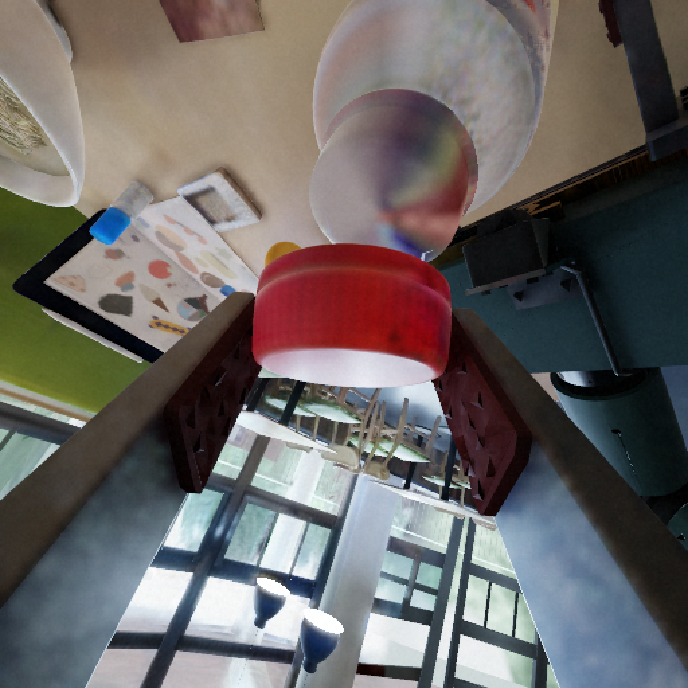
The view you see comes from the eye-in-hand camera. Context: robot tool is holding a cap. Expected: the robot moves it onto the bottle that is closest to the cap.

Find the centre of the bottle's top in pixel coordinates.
[379, 216]

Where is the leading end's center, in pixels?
[353, 297]

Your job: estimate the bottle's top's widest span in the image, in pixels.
156

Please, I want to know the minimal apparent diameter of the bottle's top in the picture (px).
125

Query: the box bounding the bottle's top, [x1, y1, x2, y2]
[308, 136, 457, 269]

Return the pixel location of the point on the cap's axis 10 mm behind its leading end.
[350, 340]

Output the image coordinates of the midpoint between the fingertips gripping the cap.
[350, 334]

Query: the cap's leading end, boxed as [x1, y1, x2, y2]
[259, 241, 450, 329]

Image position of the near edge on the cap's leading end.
[380, 244]

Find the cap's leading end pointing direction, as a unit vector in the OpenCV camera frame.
[0.07, -0.95, 0.29]

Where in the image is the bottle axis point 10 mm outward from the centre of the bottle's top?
[366, 247]

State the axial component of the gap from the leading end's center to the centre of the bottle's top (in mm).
20.3

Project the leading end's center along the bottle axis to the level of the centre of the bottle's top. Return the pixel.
[379, 233]

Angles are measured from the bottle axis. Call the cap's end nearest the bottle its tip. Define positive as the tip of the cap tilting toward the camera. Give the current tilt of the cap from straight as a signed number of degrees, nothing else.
6

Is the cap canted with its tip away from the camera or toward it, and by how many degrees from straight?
Tip toward the camera, 6°

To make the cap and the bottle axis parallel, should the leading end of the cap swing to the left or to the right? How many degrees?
17° right

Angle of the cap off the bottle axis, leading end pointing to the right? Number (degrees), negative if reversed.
-17

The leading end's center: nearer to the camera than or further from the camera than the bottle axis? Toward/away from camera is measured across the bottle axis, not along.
further

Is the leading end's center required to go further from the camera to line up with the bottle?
no

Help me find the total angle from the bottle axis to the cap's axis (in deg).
18
